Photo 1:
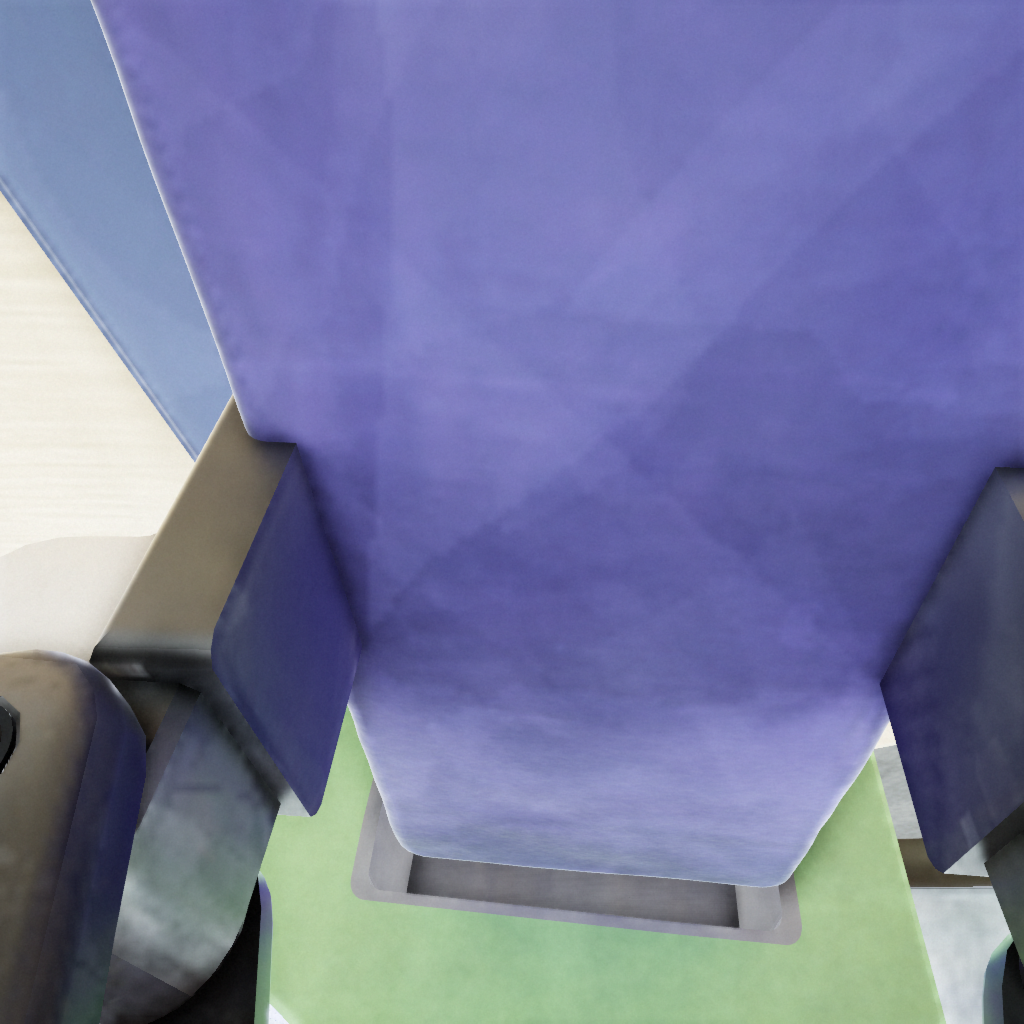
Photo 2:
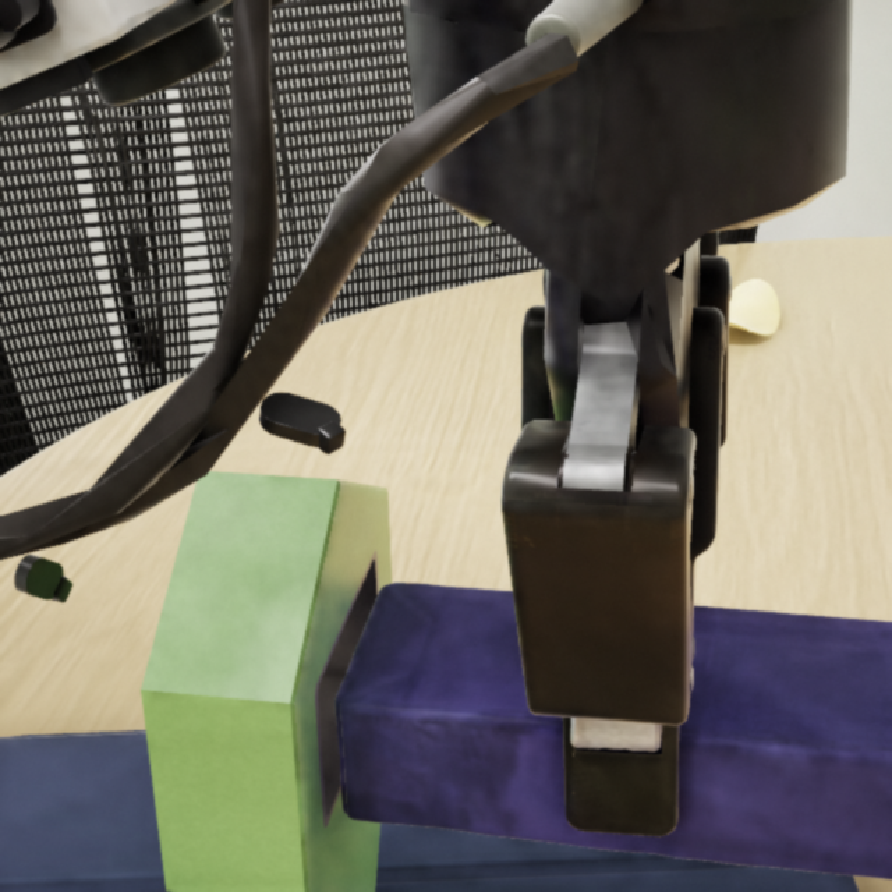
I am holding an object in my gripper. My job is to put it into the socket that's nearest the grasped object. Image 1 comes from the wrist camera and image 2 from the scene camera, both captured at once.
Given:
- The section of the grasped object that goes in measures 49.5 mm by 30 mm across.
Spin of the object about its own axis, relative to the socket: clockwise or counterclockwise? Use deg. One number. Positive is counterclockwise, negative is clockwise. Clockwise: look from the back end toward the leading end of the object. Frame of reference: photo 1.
0
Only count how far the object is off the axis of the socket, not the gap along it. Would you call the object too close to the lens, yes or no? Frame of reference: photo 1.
No
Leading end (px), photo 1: (589, 767)
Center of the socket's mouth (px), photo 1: (572, 783)
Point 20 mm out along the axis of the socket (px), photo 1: (574, 708)
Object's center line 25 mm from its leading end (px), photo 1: (597, 666)
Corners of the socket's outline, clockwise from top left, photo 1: (413, 670), (749, 692), (785, 932), (361, 891)
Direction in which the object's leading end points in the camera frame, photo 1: [0.04, 0.72, 0.70]
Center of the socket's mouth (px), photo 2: (351, 681)
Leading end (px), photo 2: (359, 694)
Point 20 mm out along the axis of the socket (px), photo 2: (442, 689)
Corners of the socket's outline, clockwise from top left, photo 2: (375, 553), (380, 676), (326, 821), (317, 688)
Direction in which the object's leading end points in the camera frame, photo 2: [-0.98, -0.07, 0.18]
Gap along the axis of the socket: 2 mm
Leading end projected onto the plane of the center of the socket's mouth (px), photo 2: (349, 693)
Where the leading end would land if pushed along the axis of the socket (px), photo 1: (589, 774)
